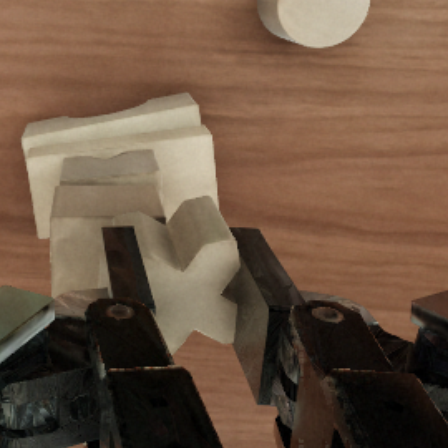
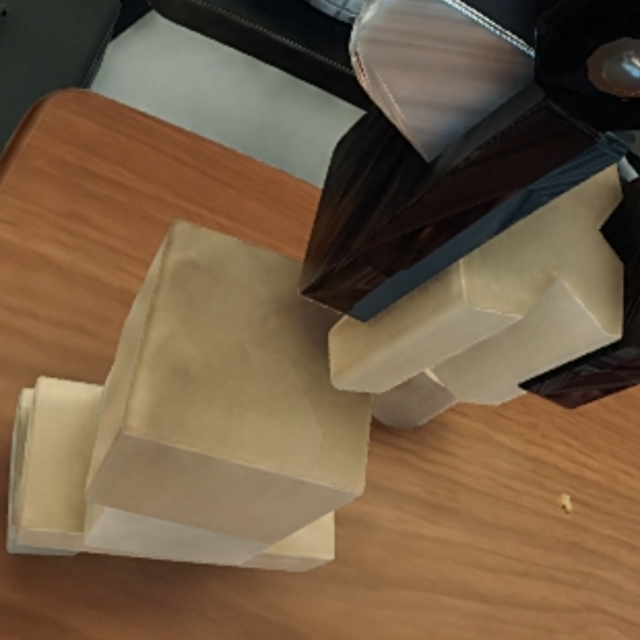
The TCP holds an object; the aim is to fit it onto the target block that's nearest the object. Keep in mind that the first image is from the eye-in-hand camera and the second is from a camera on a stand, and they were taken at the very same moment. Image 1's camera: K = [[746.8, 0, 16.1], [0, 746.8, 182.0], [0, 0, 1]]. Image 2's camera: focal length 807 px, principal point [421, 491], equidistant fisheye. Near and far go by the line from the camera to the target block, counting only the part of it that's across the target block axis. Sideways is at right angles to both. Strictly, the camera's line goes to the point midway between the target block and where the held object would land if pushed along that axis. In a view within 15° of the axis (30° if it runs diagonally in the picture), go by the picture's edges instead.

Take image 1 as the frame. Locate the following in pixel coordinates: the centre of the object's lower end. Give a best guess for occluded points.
[170, 250]
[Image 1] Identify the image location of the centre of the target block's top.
[107, 271]
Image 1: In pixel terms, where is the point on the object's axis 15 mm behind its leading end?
[180, 279]
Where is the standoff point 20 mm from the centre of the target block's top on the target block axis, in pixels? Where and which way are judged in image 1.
[109, 304]
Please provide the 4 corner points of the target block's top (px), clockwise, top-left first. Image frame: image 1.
[48, 216], [167, 216], [165, 323], [51, 322]
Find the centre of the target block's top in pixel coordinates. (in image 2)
[266, 350]
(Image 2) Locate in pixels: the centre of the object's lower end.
[412, 303]
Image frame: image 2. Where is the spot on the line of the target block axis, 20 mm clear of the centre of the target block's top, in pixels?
[341, 266]
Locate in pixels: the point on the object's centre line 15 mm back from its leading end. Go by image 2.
[489, 253]
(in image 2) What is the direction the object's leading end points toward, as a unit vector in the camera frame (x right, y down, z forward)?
[-0.55, 0.18, 0.82]
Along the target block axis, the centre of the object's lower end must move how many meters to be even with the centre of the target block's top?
0.0072 m
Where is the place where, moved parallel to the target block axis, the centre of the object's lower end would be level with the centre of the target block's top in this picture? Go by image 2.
[384, 328]
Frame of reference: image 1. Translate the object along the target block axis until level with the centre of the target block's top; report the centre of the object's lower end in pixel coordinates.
[167, 240]
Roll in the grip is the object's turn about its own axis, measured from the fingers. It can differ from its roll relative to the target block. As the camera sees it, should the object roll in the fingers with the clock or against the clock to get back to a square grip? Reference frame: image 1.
with the clock
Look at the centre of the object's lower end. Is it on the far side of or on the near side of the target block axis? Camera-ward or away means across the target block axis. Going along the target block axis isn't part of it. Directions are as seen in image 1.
near side
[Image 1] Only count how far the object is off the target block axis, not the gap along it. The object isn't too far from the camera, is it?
No, it isn't.
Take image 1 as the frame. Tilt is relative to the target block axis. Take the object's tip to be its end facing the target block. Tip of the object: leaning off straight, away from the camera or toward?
Toward
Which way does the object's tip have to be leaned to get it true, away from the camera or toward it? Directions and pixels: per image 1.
Away
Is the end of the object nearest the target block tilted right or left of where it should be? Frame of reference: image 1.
left
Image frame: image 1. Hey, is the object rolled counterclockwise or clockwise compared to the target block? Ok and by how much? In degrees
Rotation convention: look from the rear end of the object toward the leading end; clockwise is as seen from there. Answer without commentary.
13 degrees counterclockwise
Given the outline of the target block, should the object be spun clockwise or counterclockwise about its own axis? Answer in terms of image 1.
clockwise
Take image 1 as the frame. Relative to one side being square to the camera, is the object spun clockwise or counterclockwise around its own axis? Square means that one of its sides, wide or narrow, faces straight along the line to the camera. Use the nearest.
clockwise
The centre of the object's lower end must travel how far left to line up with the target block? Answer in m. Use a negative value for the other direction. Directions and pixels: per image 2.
0.0082
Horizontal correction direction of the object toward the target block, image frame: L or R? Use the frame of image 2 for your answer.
L
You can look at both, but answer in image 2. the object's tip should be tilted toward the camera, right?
yes
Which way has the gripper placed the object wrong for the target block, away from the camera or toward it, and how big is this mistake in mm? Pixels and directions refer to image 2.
Away from the camera, 14.8 mm.
